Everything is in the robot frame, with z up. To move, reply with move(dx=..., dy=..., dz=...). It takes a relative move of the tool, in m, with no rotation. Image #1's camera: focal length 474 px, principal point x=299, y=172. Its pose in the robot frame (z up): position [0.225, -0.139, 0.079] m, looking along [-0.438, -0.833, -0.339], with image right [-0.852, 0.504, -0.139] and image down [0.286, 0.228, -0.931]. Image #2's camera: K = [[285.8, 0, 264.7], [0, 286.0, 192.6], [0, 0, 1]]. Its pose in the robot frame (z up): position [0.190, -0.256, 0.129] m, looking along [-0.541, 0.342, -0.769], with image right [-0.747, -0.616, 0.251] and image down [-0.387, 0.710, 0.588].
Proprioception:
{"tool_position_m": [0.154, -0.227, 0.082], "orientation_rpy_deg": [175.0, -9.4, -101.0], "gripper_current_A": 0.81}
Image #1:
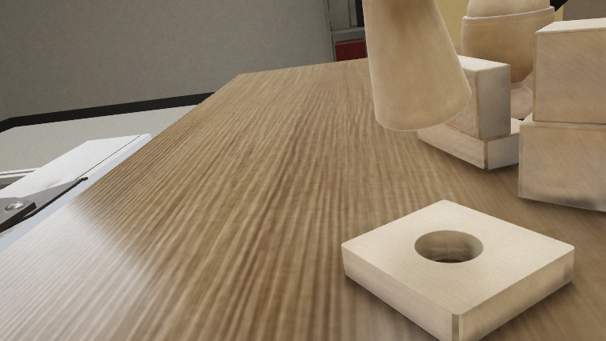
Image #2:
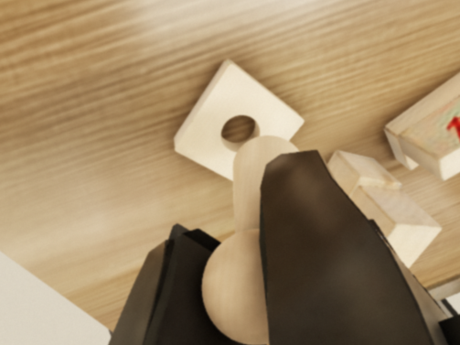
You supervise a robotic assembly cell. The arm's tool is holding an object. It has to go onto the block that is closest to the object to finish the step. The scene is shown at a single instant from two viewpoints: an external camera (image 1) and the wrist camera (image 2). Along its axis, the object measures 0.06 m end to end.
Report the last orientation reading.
[175.0, -9.4, -101.0]
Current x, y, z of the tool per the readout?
[0.154, -0.227, 0.082]
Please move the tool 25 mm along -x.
move(dx=-0.025, dy=0.000, dz=0.000)
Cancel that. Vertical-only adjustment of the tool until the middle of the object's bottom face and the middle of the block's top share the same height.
move(dx=0.000, dy=0.000, dz=-0.040)
